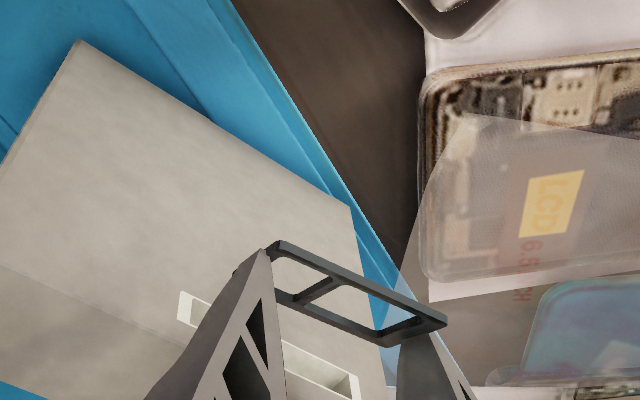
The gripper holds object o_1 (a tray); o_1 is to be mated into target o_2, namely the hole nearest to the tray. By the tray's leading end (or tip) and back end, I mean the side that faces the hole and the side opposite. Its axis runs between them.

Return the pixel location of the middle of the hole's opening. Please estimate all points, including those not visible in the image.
(275, 350)

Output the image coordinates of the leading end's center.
(312, 314)

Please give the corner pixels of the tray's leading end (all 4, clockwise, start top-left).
(227, 275), (387, 341), (386, 349), (225, 283)

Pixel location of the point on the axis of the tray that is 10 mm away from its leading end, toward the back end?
(353, 294)

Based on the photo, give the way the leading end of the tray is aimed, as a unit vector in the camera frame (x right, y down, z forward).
[-0.59, 0.41, 0.69]

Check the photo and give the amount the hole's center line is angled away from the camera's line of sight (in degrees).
55°

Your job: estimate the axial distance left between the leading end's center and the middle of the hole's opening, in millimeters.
18.1 mm

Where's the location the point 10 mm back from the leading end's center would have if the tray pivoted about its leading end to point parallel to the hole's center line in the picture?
(354, 273)

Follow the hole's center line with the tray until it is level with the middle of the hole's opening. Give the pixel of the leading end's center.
(243, 381)

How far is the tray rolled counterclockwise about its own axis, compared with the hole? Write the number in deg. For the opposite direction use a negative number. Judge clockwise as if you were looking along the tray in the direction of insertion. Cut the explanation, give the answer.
5

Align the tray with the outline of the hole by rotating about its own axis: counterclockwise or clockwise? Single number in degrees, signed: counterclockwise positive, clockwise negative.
-5

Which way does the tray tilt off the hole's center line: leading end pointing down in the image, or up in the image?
up

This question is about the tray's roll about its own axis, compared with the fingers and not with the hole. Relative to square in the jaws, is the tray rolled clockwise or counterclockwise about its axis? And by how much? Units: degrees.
clockwise, 2°

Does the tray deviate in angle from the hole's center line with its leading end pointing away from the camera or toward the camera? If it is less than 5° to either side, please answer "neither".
away

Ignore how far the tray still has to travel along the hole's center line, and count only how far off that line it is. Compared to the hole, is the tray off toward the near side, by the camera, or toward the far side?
Toward the near side, 12.3 mm.

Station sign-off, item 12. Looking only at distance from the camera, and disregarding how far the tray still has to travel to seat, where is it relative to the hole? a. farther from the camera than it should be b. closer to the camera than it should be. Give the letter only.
b

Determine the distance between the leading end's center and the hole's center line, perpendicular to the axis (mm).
12.3 mm
